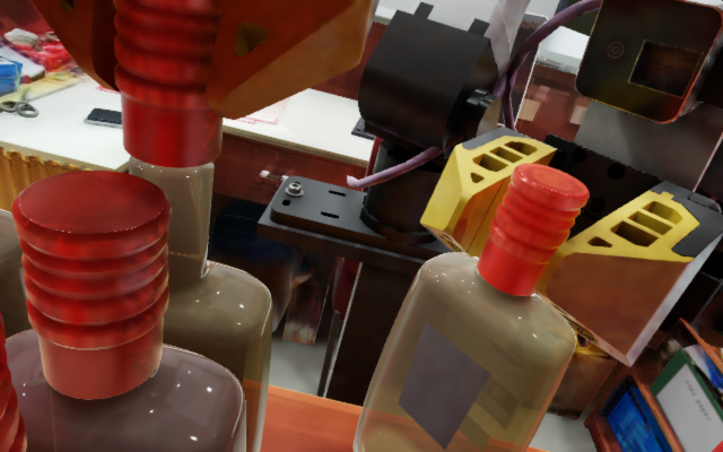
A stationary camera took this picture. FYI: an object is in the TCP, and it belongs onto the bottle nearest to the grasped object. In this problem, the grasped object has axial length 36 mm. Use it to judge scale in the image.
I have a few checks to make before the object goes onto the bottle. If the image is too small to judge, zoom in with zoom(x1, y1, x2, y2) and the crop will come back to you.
zoom(0, 0, 310, 310)
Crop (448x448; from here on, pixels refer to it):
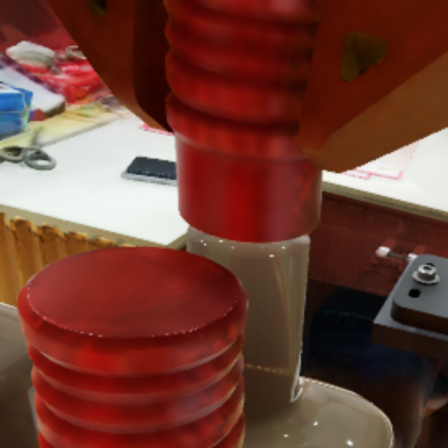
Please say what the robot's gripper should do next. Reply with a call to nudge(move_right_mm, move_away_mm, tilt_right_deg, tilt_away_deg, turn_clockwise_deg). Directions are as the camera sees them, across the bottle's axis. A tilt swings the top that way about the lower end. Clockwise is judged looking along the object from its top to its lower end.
nudge(-0.1, 0.2, 1, 2, 0)
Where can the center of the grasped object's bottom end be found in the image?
[251, 214]
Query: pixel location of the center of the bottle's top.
[250, 234]
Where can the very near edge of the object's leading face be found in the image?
[250, 245]
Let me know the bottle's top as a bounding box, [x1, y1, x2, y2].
[186, 211, 309, 261]
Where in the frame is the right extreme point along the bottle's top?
[310, 239]
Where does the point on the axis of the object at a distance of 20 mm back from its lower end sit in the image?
[253, 87]
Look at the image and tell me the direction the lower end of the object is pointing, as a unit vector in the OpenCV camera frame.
[-0.22, 0.83, 0.52]
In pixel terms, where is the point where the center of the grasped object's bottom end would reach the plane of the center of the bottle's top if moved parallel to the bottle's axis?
[250, 235]
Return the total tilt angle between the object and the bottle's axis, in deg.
2°
